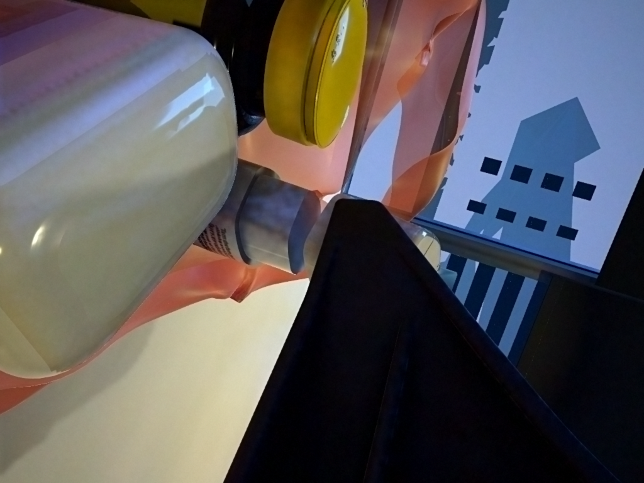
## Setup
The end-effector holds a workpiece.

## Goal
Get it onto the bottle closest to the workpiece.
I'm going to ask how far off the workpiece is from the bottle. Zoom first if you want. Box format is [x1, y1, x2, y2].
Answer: [240, 120, 440, 320]
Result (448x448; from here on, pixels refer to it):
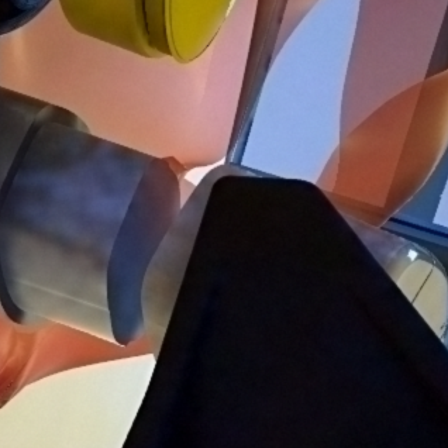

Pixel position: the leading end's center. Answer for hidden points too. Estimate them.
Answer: x=225, y=289

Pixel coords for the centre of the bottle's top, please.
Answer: x=147, y=258

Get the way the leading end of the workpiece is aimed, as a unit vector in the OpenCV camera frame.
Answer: [-0.80, -0.39, 0.46]

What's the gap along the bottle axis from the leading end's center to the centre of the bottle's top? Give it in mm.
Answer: 12.5 mm

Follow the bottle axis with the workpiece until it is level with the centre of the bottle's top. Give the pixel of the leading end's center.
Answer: x=143, y=260

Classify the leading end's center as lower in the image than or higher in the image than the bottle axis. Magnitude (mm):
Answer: 0.6 mm lower

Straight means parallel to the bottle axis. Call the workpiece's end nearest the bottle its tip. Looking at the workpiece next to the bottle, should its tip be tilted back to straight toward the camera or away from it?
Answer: Its tip should be tilted back toward the camera.

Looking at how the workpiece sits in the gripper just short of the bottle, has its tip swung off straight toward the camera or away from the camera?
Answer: Its tip has swung 17° away from the camera.

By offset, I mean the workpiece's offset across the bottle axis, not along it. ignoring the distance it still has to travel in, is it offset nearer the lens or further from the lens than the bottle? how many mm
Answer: nearer the lens, 2.0 mm

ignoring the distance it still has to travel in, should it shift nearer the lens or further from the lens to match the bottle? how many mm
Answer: further from the lens, 2.0 mm

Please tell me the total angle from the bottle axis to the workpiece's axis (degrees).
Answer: 18
